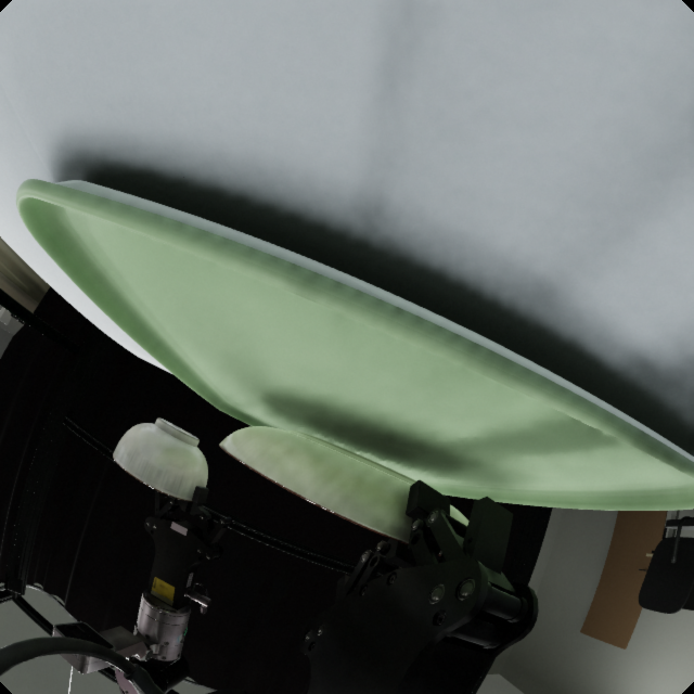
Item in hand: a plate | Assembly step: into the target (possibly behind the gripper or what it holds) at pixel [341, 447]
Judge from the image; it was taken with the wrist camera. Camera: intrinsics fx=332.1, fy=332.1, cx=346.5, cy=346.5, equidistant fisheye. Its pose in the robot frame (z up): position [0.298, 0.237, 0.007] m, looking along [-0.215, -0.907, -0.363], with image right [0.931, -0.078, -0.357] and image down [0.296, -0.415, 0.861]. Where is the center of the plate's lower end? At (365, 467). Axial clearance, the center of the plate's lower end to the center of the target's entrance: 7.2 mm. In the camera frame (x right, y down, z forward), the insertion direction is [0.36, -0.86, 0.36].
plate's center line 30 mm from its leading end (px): (345, 508)
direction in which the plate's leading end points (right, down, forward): [0.43, -0.82, 0.38]
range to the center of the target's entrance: 22.6 cm
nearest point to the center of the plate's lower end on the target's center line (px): (337, 457)
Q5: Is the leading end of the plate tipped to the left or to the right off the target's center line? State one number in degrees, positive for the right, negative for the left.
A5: 4
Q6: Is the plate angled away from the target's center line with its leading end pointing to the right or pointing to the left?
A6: right
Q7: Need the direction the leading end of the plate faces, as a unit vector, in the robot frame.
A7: [0.07, -0.04, -1.00]
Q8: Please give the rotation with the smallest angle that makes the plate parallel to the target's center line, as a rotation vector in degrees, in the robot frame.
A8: [2, 4, 0]
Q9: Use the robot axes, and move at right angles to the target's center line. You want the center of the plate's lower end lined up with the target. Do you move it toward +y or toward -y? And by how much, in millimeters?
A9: Hard to tell from this view: probably between 9 mm -y and 11 mm +y. A closer look or another angle would help.
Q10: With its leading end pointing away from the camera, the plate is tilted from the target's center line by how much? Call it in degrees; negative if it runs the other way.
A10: 2
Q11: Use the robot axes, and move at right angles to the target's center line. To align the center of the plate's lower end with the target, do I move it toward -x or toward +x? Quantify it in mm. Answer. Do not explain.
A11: -x, 20 mm
